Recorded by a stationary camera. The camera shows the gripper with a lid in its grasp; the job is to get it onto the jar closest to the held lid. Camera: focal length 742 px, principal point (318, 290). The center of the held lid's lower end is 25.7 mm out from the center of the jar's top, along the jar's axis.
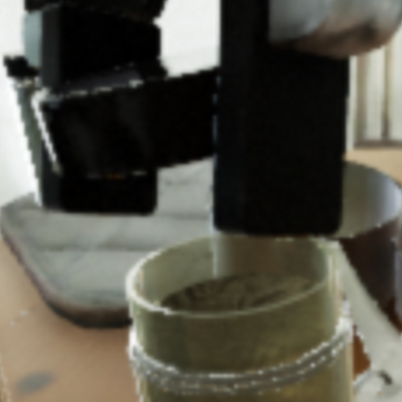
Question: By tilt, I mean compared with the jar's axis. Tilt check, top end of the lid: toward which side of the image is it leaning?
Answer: Left

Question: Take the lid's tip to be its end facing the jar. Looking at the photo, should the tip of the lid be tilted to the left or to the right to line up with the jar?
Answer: To the left.

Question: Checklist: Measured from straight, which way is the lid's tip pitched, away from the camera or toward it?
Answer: The tip is pitched 3° toward the camera.

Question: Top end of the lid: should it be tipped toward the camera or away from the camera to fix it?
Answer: toward
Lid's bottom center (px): (186, 137)
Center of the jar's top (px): (233, 267)
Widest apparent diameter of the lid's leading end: 266 px
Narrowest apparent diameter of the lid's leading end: 46 px
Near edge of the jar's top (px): (241, 315)
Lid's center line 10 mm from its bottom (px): (171, 78)
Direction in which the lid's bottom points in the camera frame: [0.19, 0.90, 0.39]
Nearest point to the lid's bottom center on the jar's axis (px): (216, 132)
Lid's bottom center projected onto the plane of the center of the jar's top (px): (206, 273)
